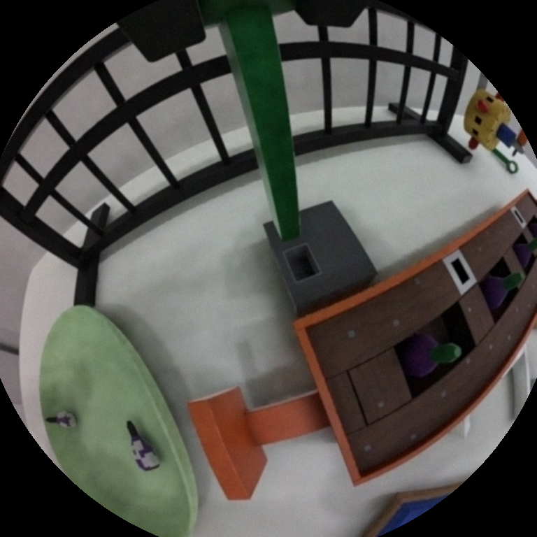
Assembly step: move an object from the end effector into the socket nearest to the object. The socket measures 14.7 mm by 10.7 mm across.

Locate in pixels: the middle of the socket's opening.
(301, 262)

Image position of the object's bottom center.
(287, 235)

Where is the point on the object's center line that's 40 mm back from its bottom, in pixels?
(265, 118)

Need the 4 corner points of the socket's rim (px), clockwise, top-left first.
(283, 252), (306, 244), (320, 272), (296, 281)

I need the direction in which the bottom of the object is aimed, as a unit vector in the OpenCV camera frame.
[0.17, 0.42, 0.89]

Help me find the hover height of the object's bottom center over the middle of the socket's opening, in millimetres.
21 mm

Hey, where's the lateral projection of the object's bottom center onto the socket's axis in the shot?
(299, 234)

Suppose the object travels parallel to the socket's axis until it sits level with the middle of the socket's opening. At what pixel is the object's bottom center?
(292, 262)

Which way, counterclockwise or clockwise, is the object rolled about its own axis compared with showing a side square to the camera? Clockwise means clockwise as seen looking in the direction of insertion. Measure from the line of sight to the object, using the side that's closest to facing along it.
counterclockwise

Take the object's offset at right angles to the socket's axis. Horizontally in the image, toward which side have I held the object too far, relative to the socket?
The left.

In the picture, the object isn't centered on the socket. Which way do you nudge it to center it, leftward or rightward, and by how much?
Rightward, 4 mm

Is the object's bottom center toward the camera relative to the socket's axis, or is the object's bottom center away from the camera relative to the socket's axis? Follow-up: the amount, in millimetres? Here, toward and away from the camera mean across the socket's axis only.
0 mm

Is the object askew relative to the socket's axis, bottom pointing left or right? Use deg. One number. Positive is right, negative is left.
0
